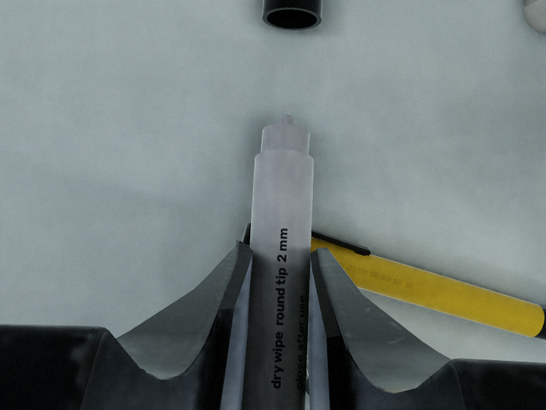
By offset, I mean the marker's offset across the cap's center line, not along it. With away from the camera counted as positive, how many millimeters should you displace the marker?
3 mm
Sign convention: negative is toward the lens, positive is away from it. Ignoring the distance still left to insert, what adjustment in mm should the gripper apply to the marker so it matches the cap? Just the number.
3
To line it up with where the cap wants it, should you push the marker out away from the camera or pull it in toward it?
Push out
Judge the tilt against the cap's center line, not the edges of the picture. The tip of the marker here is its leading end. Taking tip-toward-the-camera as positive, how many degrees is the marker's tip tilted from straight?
-12 degrees
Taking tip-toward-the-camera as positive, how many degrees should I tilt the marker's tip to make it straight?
12 degrees
